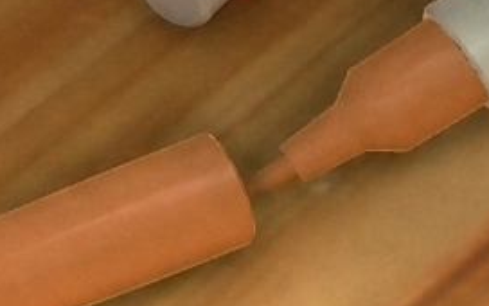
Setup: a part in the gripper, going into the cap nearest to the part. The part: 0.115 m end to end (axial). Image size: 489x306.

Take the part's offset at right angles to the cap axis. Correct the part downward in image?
No

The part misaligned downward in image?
Yes

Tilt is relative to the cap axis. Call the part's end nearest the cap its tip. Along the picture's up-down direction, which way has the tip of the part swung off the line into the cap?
Downward

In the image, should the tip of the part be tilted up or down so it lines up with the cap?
up

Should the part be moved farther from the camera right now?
No

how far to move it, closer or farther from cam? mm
closer, 1.9 mm

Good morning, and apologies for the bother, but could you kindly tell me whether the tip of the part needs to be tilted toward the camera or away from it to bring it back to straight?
Toward

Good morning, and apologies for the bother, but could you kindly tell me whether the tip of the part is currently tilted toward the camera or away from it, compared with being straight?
Away
